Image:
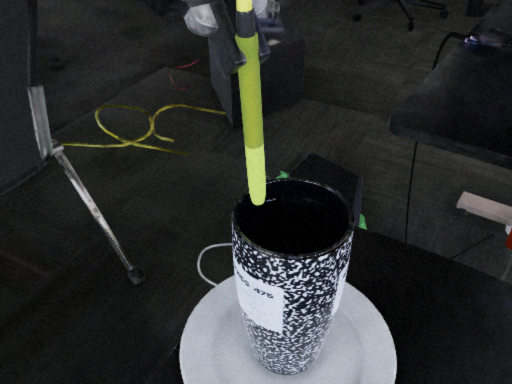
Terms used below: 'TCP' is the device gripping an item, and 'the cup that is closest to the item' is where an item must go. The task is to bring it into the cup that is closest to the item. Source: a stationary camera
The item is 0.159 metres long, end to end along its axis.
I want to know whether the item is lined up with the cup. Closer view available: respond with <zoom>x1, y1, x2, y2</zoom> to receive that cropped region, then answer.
<zoom>90, 0, 400, 310</zoom>
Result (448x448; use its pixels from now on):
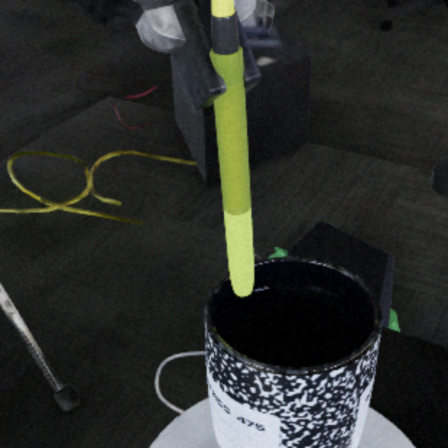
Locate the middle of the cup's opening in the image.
(292, 307)
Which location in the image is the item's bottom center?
(243, 291)
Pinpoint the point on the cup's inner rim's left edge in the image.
(210, 306)
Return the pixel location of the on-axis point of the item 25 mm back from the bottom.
(240, 252)
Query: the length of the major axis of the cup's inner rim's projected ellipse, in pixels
165 px
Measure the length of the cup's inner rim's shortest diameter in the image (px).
107 px
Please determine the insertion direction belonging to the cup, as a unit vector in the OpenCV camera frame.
[0.01, 0.79, 0.61]
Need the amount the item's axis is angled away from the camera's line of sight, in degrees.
48°
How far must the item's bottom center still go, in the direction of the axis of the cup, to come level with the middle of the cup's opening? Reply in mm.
3.0 mm
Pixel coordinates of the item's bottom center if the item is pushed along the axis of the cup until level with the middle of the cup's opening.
(243, 296)
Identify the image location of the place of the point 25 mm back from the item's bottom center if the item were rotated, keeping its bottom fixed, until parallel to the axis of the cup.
(242, 250)
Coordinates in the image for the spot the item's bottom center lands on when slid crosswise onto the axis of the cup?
(292, 303)
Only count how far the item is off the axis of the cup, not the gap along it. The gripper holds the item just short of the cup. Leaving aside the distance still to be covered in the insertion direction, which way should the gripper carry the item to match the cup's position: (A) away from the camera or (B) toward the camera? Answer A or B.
B
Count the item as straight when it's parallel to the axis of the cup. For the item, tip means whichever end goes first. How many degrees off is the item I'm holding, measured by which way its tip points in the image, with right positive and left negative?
3°
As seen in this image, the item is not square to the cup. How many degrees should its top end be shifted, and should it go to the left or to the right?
3 degrees, to the right
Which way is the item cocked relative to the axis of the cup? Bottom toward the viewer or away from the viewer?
away
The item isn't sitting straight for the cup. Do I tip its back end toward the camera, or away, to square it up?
Away
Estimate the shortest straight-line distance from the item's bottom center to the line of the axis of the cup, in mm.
25.8 mm
